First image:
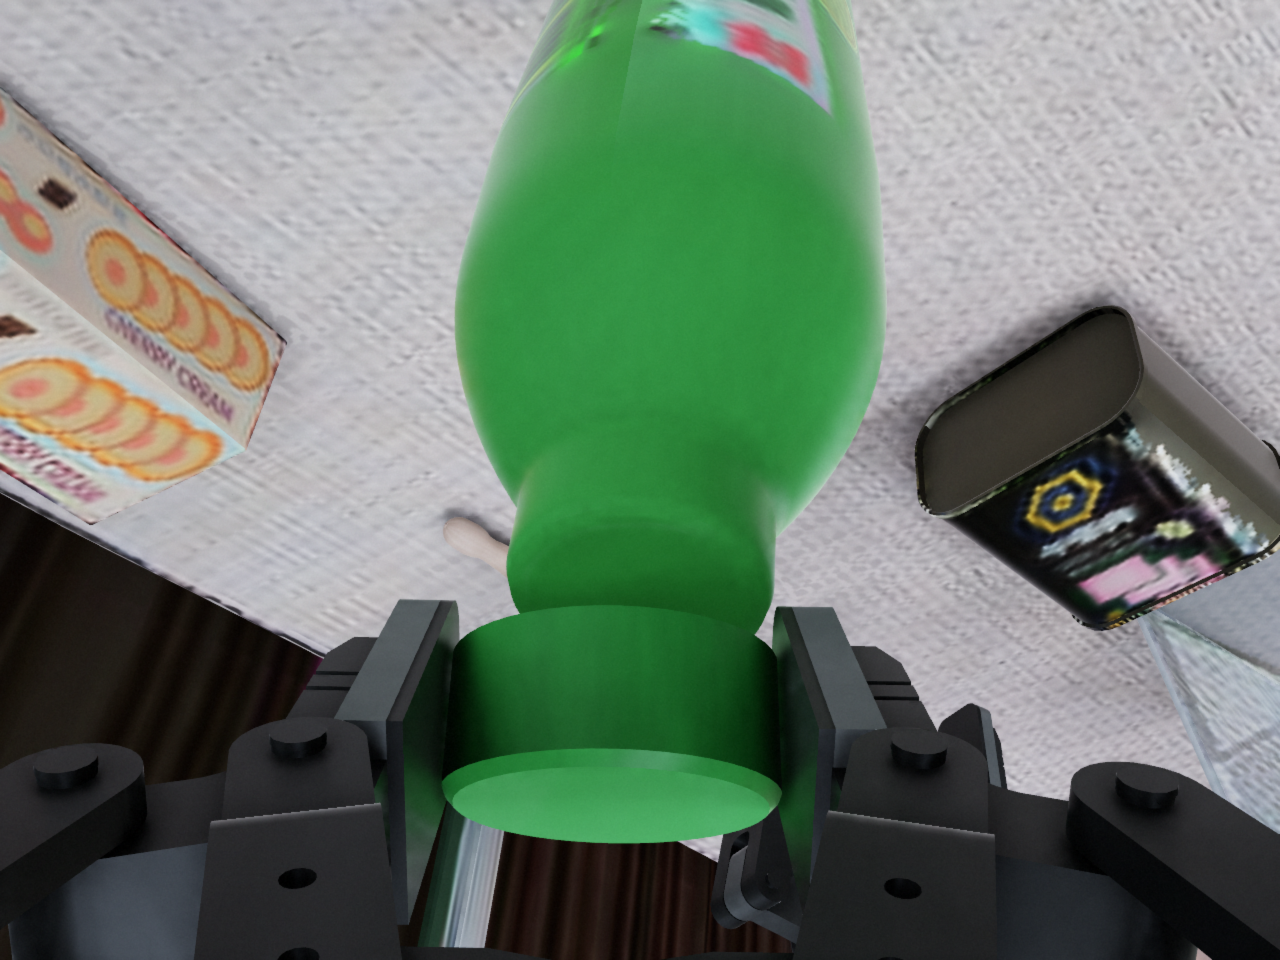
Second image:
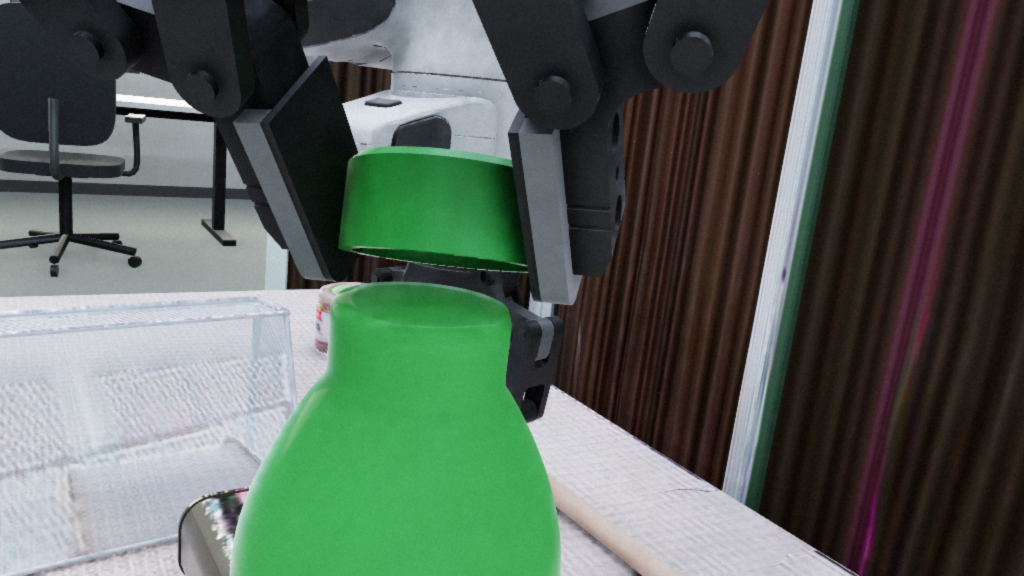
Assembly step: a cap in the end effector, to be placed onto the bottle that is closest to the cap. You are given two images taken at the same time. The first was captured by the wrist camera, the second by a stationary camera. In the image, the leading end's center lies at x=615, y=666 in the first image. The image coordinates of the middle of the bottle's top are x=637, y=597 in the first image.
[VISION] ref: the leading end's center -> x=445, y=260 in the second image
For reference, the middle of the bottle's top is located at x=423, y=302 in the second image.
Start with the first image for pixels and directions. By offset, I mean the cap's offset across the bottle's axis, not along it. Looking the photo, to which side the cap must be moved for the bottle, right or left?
Right
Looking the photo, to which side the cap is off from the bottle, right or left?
Left
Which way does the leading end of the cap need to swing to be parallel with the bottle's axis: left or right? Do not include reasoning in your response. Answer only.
right
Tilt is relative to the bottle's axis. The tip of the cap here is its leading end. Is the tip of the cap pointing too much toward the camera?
Yes
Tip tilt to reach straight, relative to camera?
14° away from the camera.
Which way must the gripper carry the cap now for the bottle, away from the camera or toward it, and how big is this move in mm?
Toward the camera, 4.2 mm.
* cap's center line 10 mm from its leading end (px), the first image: x=612, y=746
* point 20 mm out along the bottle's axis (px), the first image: x=621, y=736
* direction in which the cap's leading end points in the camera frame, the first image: [0.02, -0.88, 0.47]
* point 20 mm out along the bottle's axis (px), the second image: x=432, y=197
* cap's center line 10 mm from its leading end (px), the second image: x=451, y=208
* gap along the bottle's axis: 7.8 mm
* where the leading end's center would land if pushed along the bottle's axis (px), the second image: x=441, y=300
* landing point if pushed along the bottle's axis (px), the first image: x=621, y=615
